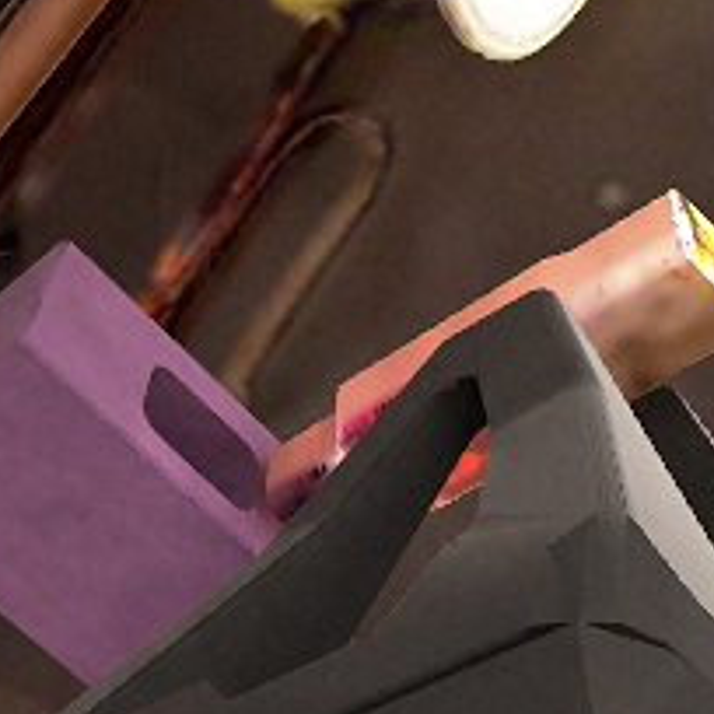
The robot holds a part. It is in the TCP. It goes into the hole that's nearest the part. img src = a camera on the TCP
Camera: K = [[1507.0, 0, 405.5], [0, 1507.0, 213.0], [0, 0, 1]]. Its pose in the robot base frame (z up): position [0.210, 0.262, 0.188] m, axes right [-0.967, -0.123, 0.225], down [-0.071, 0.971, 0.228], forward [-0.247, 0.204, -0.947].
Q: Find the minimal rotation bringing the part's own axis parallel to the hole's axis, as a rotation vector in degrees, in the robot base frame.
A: [9, -8, -1]

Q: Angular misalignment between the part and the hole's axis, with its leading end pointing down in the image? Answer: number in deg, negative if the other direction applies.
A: -4

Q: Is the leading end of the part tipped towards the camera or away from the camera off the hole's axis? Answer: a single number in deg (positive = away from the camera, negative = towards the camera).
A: 11

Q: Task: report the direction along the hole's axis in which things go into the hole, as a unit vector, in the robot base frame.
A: [0.63, 0.72, -0.28]

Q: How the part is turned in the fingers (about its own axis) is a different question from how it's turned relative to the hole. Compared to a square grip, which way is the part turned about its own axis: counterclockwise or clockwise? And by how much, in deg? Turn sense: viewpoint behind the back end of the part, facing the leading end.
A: counterclockwise, 11 deg

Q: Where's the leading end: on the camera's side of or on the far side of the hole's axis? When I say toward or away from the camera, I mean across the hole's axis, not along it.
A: far side

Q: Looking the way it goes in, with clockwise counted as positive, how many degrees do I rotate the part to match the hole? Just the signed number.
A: +10

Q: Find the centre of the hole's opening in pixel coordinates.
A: (203, 438)

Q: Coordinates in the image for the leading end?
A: (300, 498)

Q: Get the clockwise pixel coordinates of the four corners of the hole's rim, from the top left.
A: (155, 356), (261, 456), (252, 522), (138, 417)

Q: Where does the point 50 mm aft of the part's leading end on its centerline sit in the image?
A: (645, 295)

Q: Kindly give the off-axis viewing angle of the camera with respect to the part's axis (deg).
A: 55 deg

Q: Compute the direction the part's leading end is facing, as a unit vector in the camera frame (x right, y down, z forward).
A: [-0.74, 0.50, 0.45]

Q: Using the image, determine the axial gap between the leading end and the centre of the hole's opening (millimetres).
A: 2.7 mm

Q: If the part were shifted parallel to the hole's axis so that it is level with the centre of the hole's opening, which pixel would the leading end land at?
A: (283, 510)
